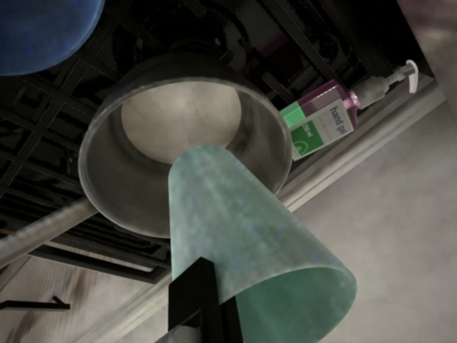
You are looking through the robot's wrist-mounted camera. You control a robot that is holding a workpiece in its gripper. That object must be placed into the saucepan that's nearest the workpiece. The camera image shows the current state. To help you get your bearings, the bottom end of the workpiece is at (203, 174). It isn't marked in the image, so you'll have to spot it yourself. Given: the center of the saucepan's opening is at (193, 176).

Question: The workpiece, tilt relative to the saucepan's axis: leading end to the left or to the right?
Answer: Left
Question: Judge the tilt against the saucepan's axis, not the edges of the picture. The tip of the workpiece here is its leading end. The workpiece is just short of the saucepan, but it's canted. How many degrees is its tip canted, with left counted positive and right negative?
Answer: +7°
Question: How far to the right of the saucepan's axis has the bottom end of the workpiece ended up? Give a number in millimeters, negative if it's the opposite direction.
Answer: 8.9
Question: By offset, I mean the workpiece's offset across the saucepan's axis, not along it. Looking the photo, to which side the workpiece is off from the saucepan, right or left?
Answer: Right
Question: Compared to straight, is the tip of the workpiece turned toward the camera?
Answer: No
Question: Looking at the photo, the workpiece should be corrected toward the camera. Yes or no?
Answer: No
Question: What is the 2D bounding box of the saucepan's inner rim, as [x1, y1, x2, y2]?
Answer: [82, 82, 288, 237]
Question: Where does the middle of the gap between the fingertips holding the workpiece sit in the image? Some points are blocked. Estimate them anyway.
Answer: (198, 277)
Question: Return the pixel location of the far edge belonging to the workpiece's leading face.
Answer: (208, 199)
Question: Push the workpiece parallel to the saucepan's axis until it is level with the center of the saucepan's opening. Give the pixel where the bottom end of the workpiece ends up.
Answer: (198, 150)
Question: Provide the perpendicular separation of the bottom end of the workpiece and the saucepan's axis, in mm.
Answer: 30.4 mm
